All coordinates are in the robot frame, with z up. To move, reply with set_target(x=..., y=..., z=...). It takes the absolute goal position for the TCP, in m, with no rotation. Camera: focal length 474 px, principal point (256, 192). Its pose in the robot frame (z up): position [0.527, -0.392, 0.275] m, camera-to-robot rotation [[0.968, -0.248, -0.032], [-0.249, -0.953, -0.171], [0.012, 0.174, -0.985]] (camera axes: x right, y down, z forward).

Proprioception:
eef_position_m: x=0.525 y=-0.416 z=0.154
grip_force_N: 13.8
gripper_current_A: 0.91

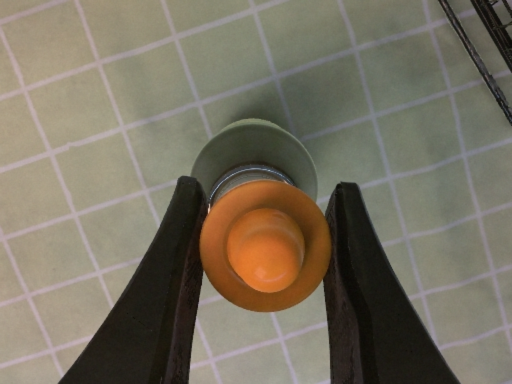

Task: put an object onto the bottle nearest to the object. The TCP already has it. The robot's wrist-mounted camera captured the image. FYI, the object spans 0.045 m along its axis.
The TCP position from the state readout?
x=0.525 y=-0.416 z=0.154
